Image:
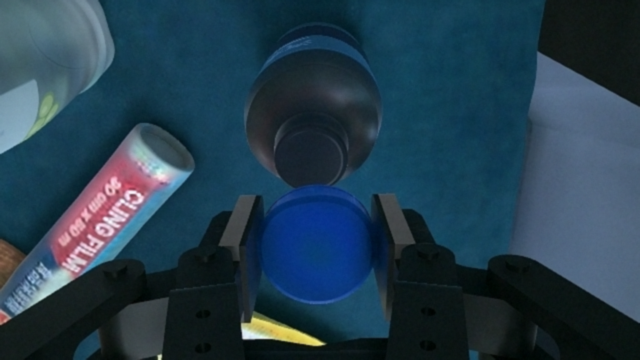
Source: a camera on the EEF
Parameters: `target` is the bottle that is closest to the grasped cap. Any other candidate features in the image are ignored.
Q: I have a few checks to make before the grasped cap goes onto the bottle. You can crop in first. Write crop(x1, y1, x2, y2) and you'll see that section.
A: crop(160, 50, 440, 330)
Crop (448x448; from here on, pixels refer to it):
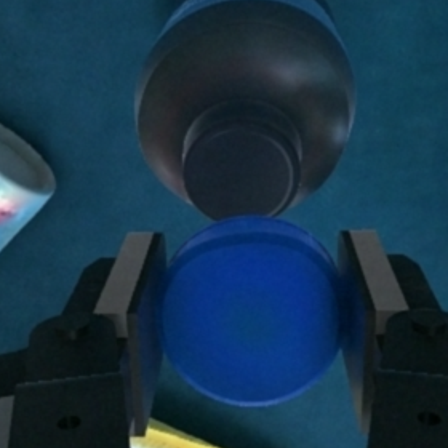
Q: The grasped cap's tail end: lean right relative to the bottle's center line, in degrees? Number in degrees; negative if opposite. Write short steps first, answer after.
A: Leading end at (251, 297)
10 mm back along its center line: (252, 312)
If it were straight, that would be at (251, 327)
The difference has a component of 0.3 px right
At about 5.53 px/mm, that's 0.3 / 5.53 = 0.1 mm
Its tail end leans asin(0.1 / 10) = 1° that way, so its leading end points left
Answer: 1
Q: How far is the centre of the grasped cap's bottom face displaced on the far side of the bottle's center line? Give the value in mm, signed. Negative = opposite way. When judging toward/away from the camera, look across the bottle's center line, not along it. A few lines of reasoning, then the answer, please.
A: Leading end at (251, 297), bottle at (242, 178)
Gap along the axis ≈ 38.1 mm
Pushed straight on, it lands at (251, 209)
Its miss has a component of 30.4 px away from the camera
Scale that way ≈ 3.88 px/mm
Offset = 30.4 / 3.88 = 7.8 mm
Answer: 7.8
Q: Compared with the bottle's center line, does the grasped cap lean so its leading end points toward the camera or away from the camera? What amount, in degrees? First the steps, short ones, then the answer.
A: If it were straight, the grasped cap would be seen about 33° from end-on
It's seen about 16° from end-on
Its tail end leans 33 - 16 = 17° toward the camera, so its leading end points away from the camera
Answer: Away, 17°
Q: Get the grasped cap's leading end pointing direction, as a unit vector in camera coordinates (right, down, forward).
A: [-0.02, -0.16, 0.99]
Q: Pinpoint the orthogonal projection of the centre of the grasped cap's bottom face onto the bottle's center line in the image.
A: (240, 262)
